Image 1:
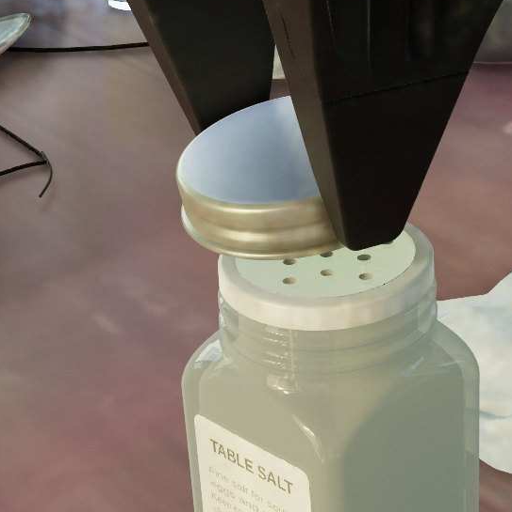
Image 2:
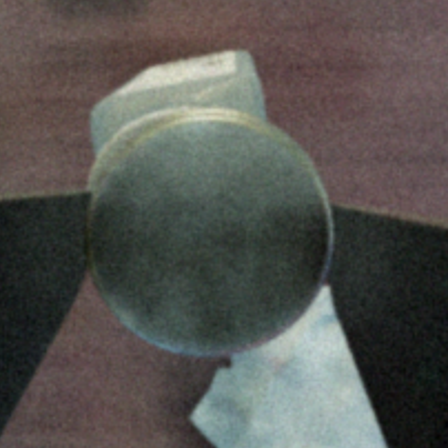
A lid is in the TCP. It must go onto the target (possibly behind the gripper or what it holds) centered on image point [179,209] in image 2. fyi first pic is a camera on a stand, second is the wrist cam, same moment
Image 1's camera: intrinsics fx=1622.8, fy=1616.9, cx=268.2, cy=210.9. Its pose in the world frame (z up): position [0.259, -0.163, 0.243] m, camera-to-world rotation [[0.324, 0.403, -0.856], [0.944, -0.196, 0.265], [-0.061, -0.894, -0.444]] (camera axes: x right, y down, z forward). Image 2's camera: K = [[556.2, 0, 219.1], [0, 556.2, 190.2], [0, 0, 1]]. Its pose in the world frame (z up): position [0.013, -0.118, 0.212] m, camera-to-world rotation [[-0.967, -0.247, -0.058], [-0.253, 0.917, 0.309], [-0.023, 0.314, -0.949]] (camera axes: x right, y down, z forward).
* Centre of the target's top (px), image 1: (326, 253)
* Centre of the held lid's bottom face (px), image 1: (302, 195)
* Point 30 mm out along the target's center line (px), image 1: (318, 101)
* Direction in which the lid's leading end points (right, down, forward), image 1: [0.20, 0.85, 0.49]
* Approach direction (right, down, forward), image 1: [0.06, 0.89, 0.44]
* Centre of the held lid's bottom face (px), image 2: (210, 226)
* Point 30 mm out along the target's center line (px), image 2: (161, 277)
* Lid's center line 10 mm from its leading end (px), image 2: (209, 240)
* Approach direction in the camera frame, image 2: [0.02, -0.31, 0.95]
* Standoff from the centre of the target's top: 9.2 mm
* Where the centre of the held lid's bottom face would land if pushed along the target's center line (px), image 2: (212, 209)
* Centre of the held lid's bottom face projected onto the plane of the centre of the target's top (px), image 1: (304, 240)
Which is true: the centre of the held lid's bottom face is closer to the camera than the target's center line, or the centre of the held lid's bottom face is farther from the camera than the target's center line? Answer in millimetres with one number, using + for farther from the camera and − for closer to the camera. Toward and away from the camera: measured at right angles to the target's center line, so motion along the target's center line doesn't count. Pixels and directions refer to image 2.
-1.3
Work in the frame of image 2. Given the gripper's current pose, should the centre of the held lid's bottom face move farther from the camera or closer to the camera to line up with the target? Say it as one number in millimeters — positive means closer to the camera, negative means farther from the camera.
-1.3
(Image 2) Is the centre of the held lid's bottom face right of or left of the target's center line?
Right
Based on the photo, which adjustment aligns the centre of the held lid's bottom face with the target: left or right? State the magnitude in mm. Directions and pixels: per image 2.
Left, 6.6 mm
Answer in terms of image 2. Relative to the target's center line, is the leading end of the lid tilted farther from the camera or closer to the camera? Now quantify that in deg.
Farther, 8.8°
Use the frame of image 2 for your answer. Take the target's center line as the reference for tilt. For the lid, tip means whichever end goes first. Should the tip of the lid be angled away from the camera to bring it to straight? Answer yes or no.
no
